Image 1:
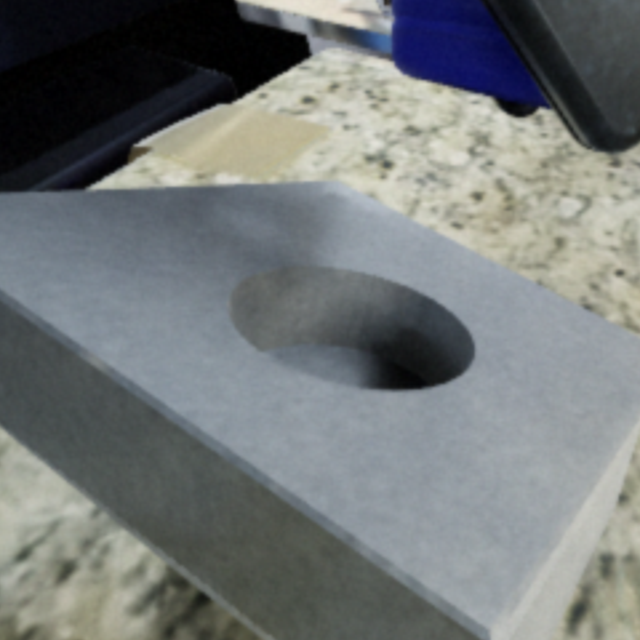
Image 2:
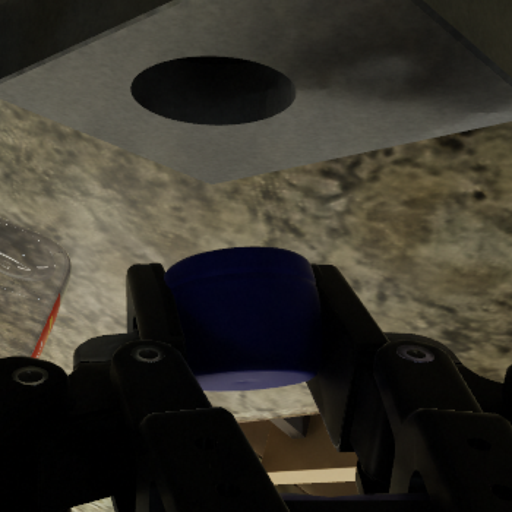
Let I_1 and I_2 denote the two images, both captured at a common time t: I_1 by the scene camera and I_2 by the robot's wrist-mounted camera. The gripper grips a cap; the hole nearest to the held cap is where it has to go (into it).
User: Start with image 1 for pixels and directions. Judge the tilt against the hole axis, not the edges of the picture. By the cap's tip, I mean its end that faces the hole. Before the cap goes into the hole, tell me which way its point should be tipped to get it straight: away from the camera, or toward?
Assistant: Away
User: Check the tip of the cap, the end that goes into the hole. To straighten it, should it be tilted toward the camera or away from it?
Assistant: Away from it
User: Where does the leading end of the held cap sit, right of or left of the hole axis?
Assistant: right
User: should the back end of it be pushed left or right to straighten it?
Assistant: right
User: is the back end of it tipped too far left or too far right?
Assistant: left
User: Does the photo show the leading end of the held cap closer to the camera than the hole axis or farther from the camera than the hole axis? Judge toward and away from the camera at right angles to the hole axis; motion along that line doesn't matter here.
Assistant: farther
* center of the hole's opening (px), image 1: (361, 320)
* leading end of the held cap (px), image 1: (507, 99)
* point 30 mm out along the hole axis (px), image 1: (413, 87)
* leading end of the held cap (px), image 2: (235, 267)
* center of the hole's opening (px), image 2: (212, 94)
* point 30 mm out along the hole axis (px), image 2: (202, 242)
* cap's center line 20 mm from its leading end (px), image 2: (244, 364)
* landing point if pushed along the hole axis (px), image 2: (243, 122)
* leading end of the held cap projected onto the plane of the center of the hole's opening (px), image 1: (444, 309)
